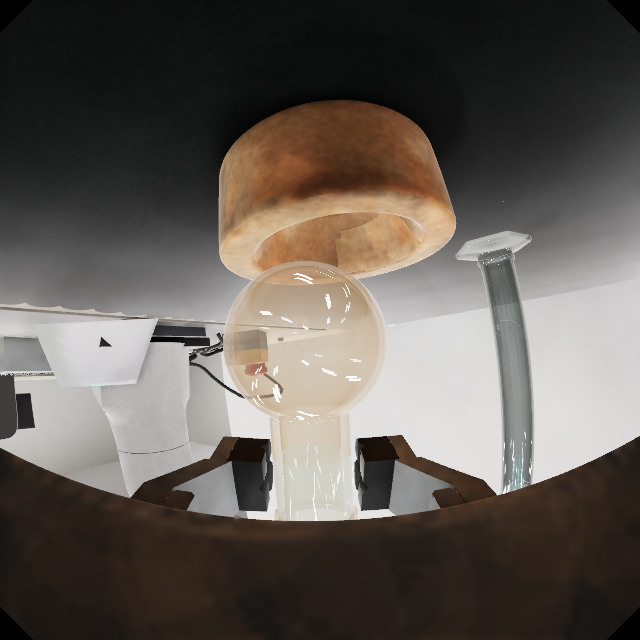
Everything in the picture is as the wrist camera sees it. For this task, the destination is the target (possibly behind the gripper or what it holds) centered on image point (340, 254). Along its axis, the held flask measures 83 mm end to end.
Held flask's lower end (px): (301, 265)
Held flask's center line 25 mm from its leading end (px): (305, 345)
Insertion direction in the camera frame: [-0.12, -0.98, 0.13]
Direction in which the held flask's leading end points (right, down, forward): [-0.05, -0.99, 0.14]
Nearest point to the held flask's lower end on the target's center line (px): (341, 264)
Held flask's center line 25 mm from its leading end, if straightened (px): (311, 344)
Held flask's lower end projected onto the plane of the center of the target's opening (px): (300, 254)
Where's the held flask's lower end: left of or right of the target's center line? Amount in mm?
12.7 mm left
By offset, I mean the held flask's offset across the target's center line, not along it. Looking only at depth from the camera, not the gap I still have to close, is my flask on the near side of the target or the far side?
It's on the near side.
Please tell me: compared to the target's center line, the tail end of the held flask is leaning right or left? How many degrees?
4° left
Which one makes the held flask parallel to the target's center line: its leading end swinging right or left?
Left
